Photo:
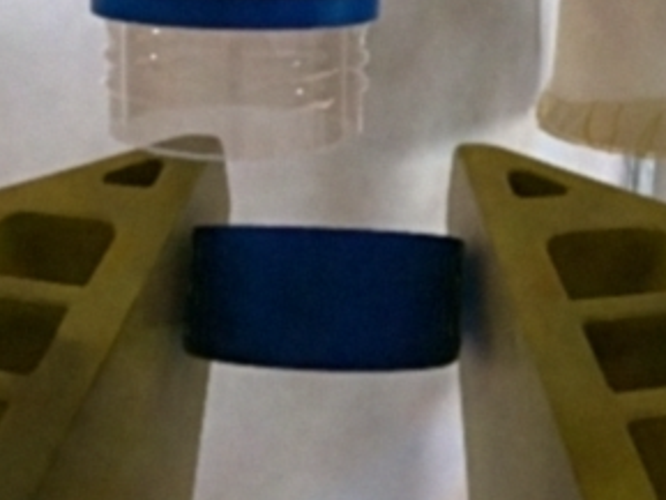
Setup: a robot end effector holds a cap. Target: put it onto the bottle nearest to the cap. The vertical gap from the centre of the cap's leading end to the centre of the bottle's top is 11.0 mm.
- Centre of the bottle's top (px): (234, 130)
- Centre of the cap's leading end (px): (322, 240)
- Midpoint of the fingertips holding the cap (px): (326, 180)
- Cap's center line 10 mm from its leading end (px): (318, 337)
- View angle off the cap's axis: 85°
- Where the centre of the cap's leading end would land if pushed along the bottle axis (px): (326, 135)
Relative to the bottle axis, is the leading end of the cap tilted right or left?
Right
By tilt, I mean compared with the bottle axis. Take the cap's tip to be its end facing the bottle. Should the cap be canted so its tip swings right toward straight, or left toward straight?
Left
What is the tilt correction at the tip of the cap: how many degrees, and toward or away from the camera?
25° toward the camera
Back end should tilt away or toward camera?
away
